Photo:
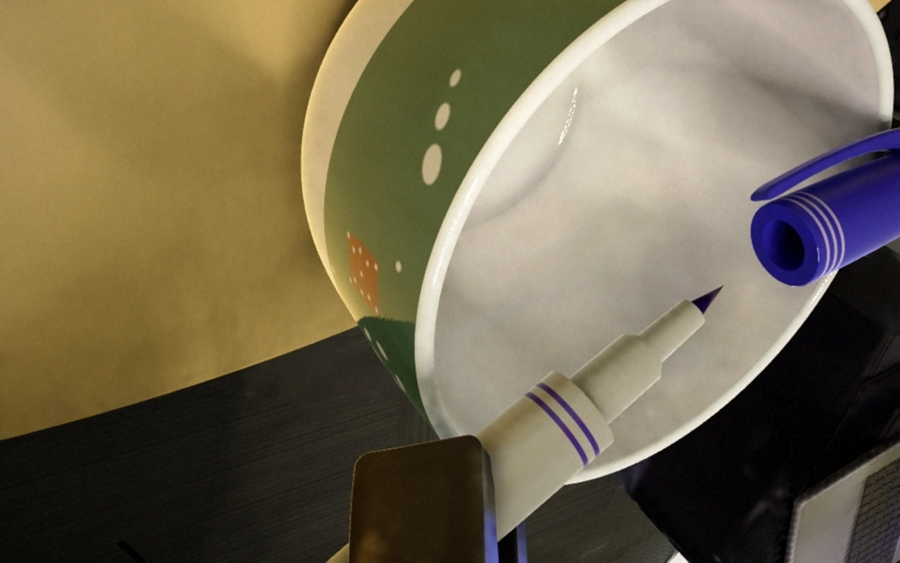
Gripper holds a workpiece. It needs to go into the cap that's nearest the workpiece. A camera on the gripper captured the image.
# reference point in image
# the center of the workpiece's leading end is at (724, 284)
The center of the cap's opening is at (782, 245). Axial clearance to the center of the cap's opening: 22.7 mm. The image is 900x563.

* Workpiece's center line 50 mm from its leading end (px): (516, 462)
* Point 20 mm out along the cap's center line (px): (705, 281)
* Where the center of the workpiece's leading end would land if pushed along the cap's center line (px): (816, 241)
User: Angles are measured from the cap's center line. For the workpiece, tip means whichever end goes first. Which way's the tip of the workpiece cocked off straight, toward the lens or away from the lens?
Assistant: Toward
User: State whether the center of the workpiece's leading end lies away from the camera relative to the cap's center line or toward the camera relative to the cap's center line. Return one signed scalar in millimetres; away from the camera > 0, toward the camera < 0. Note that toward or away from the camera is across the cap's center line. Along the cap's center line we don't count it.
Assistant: -8.8
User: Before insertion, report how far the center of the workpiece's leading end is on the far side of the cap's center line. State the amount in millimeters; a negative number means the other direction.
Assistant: -8.8
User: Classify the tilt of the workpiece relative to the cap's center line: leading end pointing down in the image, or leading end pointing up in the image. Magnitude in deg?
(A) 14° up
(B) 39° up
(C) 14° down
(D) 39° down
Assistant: A
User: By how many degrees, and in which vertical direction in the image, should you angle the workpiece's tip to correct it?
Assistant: 14° down
